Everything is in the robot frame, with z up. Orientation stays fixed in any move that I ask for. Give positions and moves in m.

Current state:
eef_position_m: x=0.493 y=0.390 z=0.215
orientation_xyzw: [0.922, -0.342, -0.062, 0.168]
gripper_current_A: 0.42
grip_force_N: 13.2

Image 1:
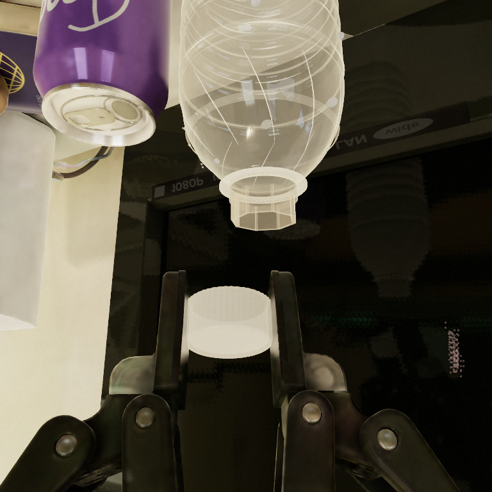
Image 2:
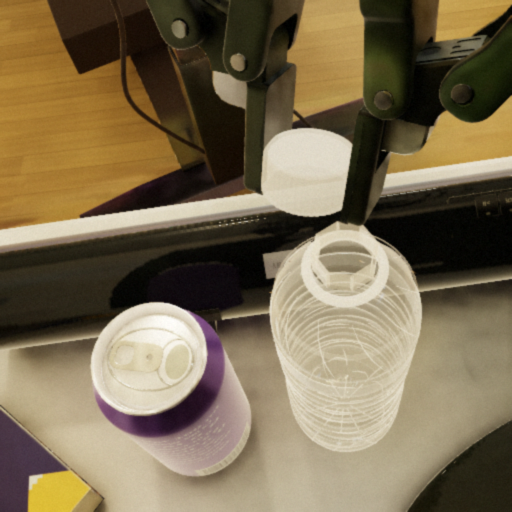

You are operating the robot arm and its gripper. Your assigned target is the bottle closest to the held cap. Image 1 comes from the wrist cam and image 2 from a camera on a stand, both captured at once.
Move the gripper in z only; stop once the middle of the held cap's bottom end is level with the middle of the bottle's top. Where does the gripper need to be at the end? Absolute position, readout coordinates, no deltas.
x=0.493 y=0.390 z=0.185
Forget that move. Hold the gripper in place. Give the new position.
x=0.493 y=0.390 z=0.215
